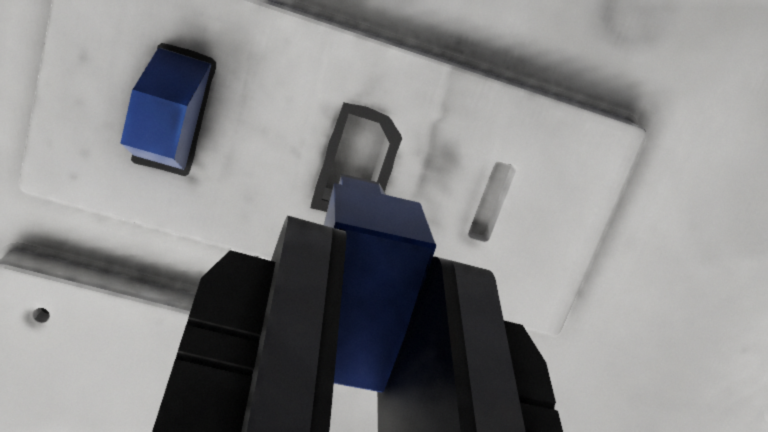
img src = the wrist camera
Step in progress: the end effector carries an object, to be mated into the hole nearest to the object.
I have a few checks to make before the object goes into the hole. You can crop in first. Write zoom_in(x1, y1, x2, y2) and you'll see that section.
zoom_in(170, 50, 470, 350)
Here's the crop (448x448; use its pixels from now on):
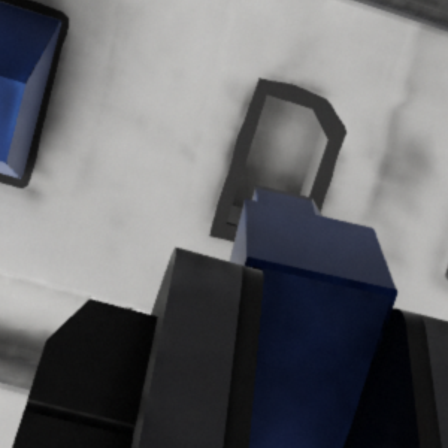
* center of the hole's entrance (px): x=280, y=170
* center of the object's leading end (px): x=277, y=274
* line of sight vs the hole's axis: 14 degrees
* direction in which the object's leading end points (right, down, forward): [-0.07, -0.35, 0.93]
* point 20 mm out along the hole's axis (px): x=288, y=212

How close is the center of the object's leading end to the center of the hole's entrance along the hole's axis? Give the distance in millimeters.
Can't tell exactly from nearly end-on: about 29 to 44 mm. A side view would help.
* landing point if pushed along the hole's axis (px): x=267, y=185

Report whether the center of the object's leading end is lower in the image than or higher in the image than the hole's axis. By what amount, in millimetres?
lower, 2.0 mm

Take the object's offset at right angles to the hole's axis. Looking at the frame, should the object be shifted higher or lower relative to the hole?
Higher

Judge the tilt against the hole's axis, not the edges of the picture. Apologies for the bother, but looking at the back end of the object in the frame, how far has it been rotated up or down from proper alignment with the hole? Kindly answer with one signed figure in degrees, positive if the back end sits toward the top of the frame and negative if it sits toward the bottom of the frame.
-2°

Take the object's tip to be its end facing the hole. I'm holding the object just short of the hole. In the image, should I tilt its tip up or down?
Down
